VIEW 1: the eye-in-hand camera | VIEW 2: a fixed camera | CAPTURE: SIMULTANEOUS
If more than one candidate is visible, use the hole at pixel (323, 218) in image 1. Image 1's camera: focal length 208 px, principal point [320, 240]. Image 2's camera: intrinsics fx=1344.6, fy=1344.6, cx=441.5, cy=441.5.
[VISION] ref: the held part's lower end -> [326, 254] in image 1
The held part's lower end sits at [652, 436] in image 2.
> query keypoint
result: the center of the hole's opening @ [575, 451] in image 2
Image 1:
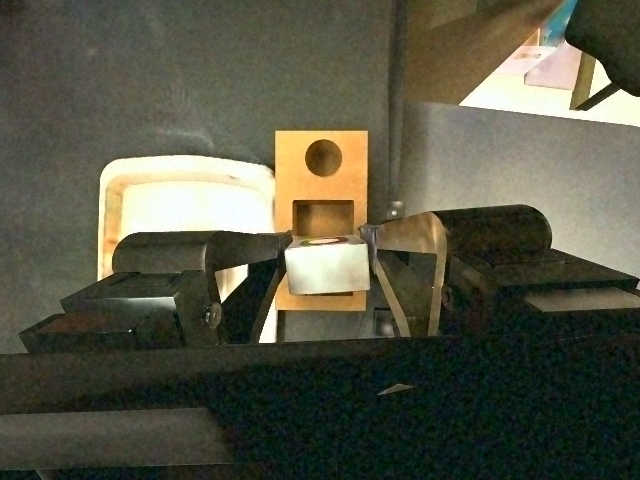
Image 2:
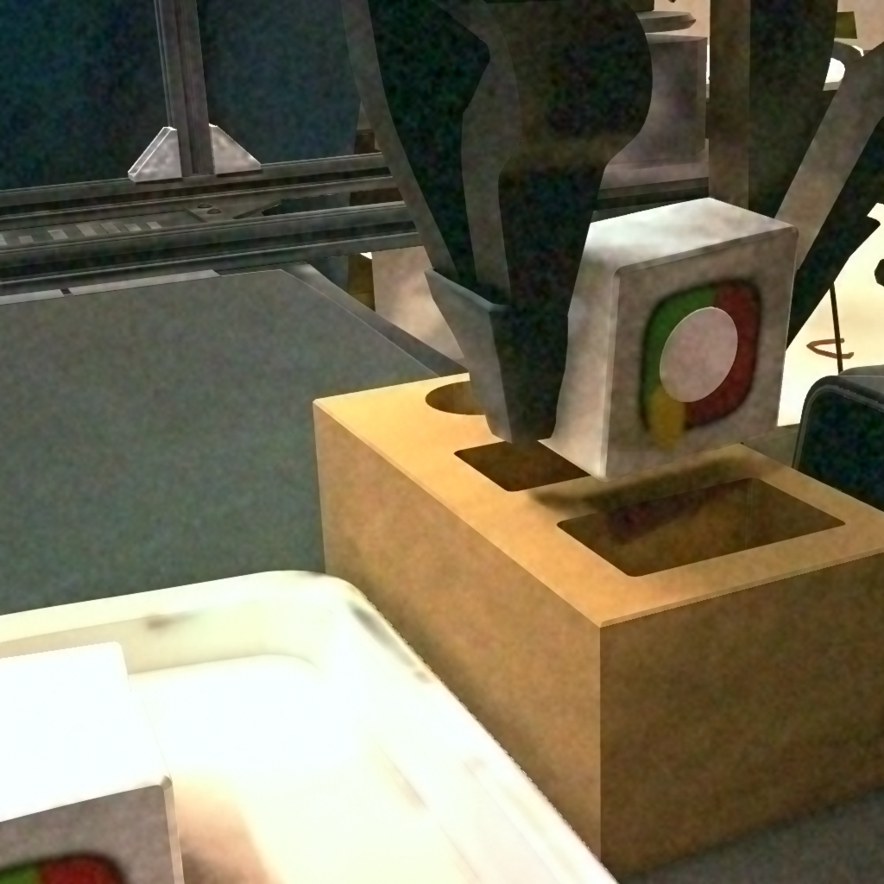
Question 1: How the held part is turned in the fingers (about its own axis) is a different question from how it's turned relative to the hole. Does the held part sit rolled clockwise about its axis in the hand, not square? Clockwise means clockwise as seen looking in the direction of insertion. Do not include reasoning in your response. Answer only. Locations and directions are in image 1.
No

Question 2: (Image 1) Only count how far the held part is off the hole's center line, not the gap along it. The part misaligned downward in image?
Yes

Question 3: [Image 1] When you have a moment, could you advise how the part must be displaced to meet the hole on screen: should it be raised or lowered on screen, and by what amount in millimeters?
Raised, 22.7 mm

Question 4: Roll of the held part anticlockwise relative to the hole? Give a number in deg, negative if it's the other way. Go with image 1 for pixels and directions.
5

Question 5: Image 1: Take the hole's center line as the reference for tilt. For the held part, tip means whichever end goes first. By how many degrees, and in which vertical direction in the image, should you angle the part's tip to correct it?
6° down
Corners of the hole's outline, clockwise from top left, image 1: [292, 199], [354, 199], [353, 237], [292, 236]
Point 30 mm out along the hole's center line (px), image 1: [323, 213]
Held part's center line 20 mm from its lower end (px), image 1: [326, 261]
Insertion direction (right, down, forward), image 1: [0.01, -0.03, 1.00]
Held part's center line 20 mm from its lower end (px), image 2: [659, 325]
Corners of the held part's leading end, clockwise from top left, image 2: [526, 438], [697, 392], [779, 433], [600, 486]
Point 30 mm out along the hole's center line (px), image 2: [574, 294]
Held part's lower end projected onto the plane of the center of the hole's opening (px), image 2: [652, 488]
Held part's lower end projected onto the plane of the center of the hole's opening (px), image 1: [325, 252]

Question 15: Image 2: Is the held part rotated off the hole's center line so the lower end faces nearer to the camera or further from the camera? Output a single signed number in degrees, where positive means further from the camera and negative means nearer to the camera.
5

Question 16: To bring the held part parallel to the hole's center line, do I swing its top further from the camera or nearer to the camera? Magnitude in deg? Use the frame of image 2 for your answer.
5° further
